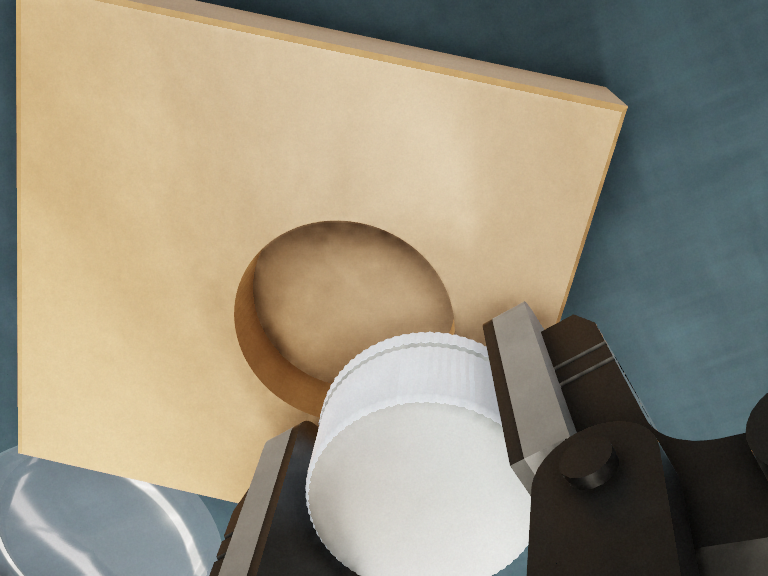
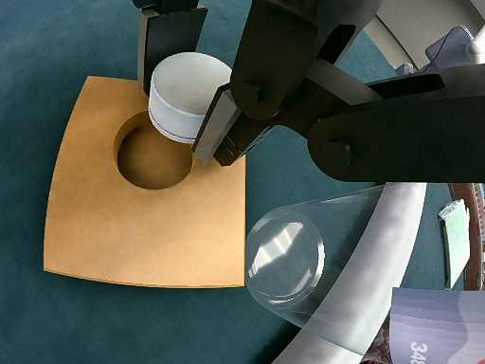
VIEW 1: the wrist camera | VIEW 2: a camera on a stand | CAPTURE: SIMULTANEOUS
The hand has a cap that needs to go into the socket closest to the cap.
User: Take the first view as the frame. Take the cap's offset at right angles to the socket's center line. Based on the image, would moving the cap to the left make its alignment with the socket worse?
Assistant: No
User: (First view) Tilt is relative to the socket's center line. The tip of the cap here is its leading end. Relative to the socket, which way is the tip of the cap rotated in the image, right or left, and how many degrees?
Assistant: Left, 4.1 degrees
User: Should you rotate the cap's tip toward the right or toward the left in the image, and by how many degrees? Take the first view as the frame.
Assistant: Toward the right, 4.1°
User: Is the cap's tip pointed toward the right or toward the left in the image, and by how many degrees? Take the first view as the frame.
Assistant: Toward the left, 4.1°
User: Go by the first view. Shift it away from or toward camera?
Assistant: Toward
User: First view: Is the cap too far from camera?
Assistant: Yes
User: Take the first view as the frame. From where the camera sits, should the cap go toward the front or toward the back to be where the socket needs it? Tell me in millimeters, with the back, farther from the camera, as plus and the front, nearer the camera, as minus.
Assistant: -10.4 mm
